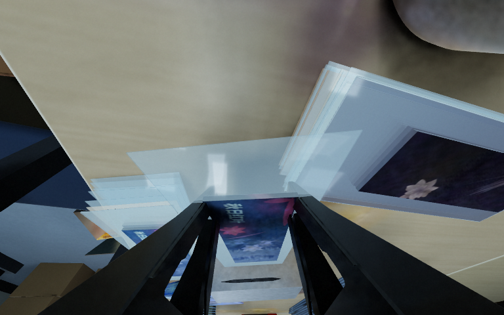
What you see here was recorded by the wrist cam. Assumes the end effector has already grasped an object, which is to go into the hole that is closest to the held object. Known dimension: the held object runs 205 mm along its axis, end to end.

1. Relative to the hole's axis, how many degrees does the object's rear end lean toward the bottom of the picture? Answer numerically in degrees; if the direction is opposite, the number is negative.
8
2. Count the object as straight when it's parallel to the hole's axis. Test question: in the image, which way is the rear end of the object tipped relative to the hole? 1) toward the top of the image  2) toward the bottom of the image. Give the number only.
2
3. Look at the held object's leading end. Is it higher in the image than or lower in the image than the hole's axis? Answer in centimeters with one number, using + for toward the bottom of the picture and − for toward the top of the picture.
-1.28
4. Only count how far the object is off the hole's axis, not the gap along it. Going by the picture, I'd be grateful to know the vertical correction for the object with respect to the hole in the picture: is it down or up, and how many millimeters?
Down, 12.8 mm
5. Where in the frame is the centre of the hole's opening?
(250, 280)
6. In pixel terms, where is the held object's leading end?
(253, 265)
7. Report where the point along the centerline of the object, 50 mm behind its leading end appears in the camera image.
(252, 255)
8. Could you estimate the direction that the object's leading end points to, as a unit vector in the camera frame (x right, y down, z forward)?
[0.02, 0.71, 0.70]
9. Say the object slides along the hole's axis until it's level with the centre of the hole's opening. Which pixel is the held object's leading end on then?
(253, 268)
